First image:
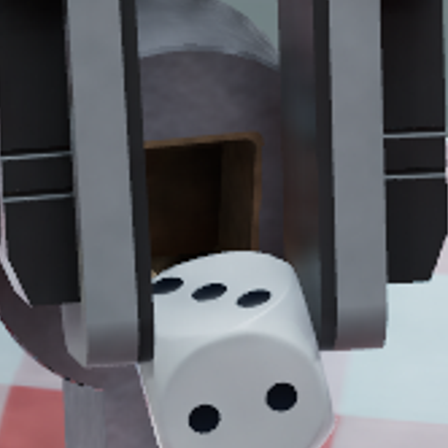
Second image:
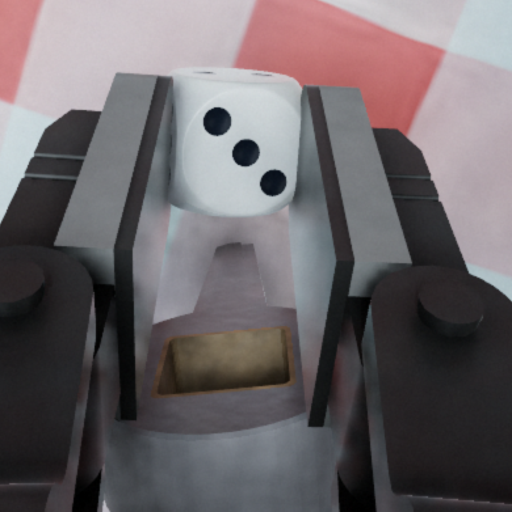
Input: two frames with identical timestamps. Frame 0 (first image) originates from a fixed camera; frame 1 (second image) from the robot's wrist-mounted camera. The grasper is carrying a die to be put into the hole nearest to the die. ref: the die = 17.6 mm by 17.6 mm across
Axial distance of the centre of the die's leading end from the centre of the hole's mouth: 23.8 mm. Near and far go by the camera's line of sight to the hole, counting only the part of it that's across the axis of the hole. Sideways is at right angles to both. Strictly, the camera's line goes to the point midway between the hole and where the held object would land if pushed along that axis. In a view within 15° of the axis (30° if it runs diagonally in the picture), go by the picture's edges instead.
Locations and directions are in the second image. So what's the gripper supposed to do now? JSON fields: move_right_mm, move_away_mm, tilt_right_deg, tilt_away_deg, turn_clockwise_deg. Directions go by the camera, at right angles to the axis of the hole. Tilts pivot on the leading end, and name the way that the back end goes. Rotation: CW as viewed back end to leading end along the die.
{"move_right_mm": -2.6, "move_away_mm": 0.0, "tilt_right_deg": -9, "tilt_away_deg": 2, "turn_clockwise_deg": 15}
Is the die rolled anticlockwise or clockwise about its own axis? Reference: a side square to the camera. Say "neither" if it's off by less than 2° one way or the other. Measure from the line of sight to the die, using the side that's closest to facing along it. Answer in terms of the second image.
anticlockwise
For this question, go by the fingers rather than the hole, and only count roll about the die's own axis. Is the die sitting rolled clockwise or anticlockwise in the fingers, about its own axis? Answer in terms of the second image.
anticlockwise
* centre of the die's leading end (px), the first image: (216, 329)
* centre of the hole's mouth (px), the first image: (169, 224)
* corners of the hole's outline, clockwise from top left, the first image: (88, 154), (256, 137), (248, 293), (83, 311)
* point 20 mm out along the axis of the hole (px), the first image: (229, 308)
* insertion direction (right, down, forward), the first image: [-0.34, -0.41, 0.85]
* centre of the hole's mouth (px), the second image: (225, 359)
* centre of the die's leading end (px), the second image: (225, 200)
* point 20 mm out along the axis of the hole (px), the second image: (210, 229)
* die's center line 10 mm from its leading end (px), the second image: (230, 130)
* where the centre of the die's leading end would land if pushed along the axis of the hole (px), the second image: (243, 356)
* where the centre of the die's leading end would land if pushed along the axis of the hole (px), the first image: (145, 229)
